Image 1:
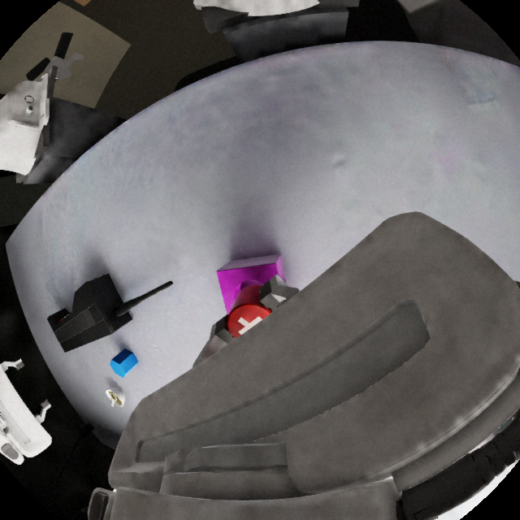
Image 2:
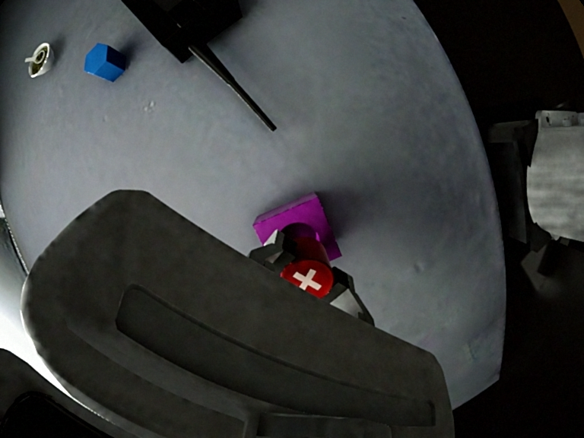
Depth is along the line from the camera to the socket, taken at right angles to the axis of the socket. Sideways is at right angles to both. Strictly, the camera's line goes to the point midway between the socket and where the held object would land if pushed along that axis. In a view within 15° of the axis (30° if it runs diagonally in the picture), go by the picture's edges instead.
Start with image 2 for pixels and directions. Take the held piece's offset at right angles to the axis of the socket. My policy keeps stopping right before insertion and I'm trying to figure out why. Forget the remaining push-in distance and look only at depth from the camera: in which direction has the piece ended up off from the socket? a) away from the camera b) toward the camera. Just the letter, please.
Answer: a
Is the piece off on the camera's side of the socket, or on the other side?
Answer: the other side
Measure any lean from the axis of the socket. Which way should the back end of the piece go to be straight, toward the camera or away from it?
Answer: Toward the camera, by 7°.
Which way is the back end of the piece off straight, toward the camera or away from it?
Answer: Away from the camera, by 7°.
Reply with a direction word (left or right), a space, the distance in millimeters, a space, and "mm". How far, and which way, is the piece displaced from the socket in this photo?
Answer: right 2 mm
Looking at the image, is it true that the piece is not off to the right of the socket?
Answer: No
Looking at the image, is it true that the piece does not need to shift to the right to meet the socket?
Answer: Yes
